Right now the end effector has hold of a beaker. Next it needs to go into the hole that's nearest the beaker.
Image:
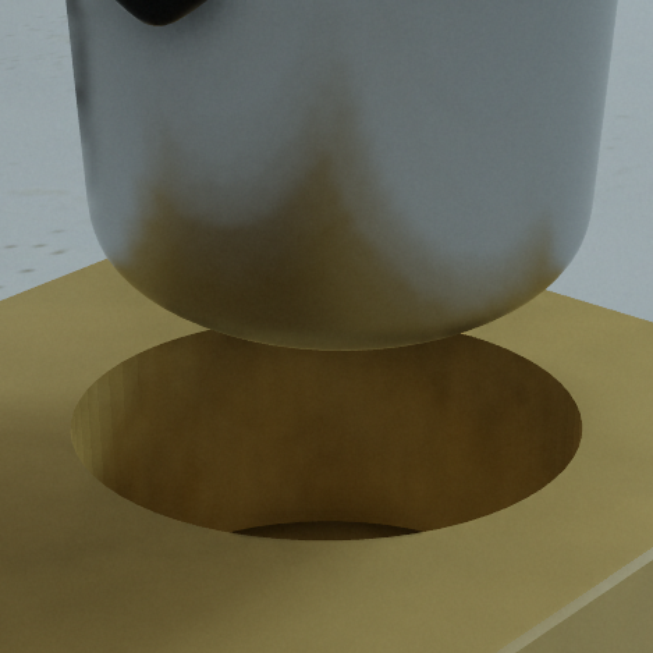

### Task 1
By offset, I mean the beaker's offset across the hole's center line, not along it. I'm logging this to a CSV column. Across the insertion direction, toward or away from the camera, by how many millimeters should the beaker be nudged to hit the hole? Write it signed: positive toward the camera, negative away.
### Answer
13.0

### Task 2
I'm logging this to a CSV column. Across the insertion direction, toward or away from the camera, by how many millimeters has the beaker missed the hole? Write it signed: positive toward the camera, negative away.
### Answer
-13.0

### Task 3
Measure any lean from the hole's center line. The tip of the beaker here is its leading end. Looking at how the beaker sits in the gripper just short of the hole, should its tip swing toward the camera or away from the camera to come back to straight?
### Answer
Its tip should swing 11° toward the camera.

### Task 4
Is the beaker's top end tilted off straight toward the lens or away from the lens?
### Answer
Toward the lens, 11 degrees.

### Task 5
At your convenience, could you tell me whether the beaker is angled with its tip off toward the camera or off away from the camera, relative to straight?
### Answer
Away

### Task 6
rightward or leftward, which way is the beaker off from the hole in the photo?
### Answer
rightward

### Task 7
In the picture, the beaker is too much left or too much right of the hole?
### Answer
Too much right
